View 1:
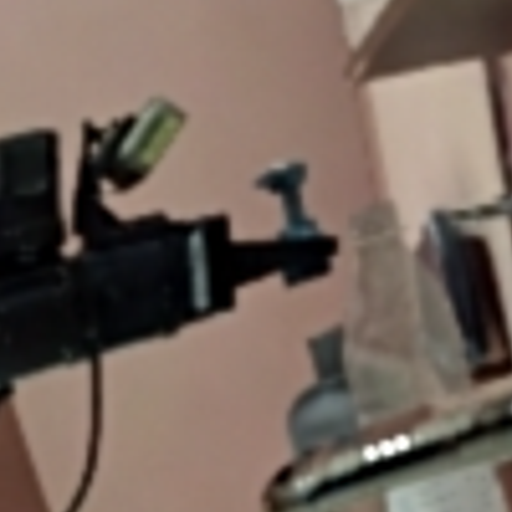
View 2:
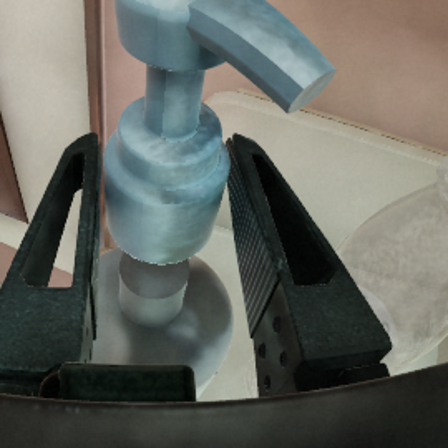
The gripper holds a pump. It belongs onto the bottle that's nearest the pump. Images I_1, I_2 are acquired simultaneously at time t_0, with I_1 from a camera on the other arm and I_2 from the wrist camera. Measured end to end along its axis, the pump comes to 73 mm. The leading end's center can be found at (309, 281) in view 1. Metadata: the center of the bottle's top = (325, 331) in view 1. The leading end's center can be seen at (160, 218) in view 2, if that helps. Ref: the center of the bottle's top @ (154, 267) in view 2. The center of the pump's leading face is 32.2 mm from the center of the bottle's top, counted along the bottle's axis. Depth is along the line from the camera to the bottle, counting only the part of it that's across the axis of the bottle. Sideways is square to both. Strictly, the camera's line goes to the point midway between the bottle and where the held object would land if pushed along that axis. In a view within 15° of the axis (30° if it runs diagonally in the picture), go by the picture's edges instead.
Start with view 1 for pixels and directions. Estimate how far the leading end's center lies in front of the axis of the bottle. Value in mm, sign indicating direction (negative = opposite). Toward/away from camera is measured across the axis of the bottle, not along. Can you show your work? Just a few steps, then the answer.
View 1: leading end at (309, 281), bottle at (325, 331)
View 2: leading end at (160, 218), bottle at (154, 267)
Let g be the gap along the axis, d the offset away from view 1's camera, and s the offset to the right in view 1
s ≈ -1.7 mm
In view 1 it looks 32.0 mm out along the axis: 1.0 g + 0.08 d = 32.0
In view 2 it looks 0.0 mm across the axis (right is positive): -0.95 d + 0.31 s = 0.0
Solving: g = 32.0 mm, d = -0.6 mm
Answer: 0.6

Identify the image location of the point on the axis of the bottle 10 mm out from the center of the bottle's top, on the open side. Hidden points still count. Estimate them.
(321, 315)

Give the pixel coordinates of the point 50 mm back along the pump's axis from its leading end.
(291, 200)

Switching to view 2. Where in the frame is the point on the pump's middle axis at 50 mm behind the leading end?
(175, 70)

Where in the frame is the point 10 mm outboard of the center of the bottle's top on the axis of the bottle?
(156, 252)

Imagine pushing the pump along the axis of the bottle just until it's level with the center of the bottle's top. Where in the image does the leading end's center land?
(153, 272)

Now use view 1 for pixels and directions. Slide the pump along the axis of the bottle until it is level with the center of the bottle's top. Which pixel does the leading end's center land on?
(322, 332)
